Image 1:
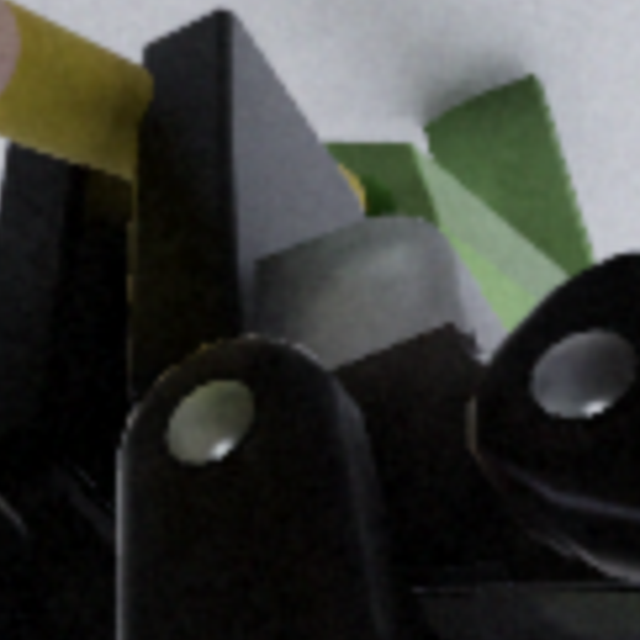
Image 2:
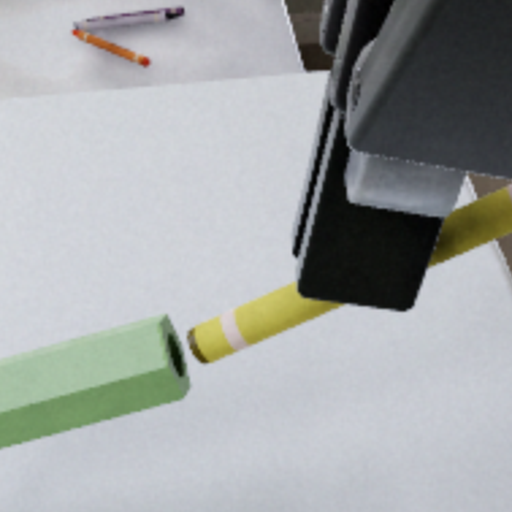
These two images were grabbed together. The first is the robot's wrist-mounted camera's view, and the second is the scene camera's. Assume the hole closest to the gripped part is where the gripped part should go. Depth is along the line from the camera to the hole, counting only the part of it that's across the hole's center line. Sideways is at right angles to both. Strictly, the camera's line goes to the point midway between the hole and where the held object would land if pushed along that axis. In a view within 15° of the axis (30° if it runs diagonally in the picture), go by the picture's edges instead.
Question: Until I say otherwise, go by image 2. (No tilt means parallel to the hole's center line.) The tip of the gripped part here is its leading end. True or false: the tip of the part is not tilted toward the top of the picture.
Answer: True
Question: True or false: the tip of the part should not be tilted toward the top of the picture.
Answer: False
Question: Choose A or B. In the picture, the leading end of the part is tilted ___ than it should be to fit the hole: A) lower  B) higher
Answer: A
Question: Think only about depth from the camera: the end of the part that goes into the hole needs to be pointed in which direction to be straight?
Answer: Toward the camera
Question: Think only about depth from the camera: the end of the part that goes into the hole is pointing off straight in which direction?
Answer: Away from the camera
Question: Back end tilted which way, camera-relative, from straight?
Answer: Toward the camera.
